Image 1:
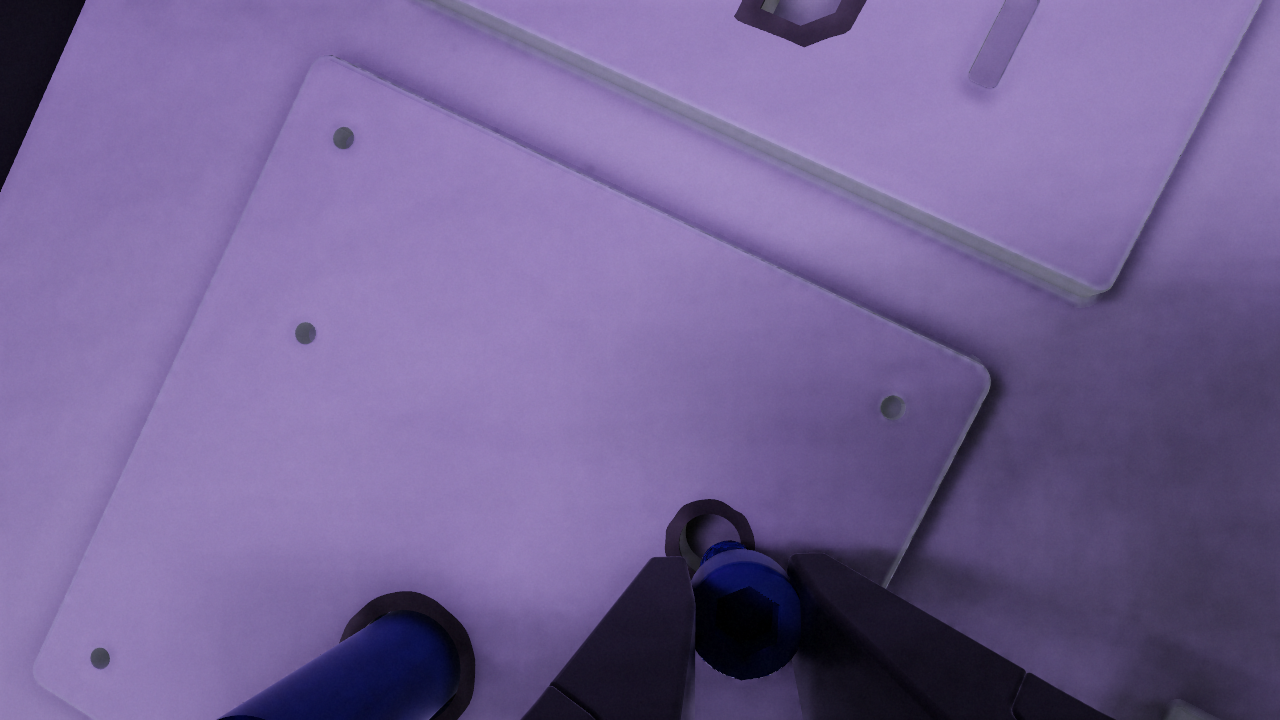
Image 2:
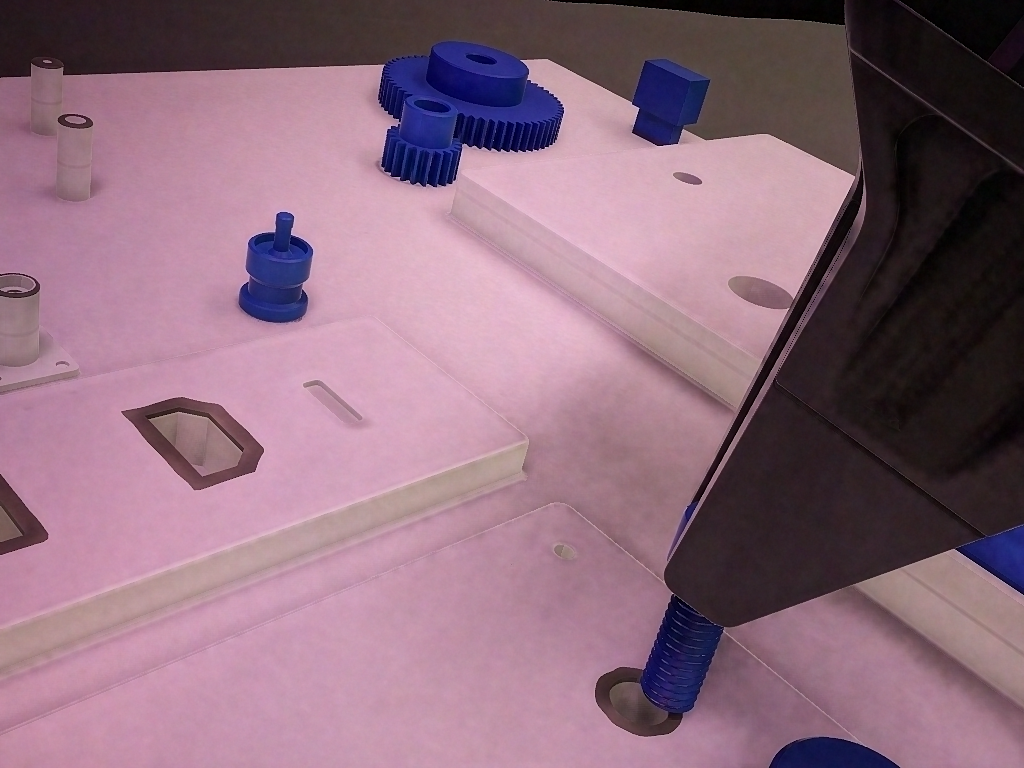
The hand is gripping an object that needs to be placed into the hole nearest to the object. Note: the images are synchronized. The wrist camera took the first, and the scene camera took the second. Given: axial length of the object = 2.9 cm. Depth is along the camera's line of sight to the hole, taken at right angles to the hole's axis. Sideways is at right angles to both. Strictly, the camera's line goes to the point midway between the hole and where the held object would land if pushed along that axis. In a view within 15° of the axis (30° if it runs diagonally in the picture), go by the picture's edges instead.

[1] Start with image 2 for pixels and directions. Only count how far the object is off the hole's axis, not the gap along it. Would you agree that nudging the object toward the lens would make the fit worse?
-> No
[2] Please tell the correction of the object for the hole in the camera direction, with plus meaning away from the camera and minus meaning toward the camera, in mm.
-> -2.8 mm
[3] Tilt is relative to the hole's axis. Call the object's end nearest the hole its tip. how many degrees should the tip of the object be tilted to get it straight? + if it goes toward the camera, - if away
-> -6°
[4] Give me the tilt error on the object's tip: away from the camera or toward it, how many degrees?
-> Toward the camera, 6°
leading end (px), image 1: (728, 569)
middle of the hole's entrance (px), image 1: (709, 545)
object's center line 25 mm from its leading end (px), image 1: (740, 613)
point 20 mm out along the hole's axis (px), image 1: (696, 576)
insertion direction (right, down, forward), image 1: [0.15, 0.02, 0.99]
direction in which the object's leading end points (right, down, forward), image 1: [0.05, 0.03, 1.00]
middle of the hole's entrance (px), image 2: (639, 700)
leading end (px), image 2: (666, 693)
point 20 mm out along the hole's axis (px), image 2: (682, 595)
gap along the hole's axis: 0.8 mm
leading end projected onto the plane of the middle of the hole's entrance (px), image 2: (664, 697)
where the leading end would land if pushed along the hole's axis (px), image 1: (729, 568)
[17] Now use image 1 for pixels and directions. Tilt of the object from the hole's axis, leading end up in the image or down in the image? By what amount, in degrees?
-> down, 1°
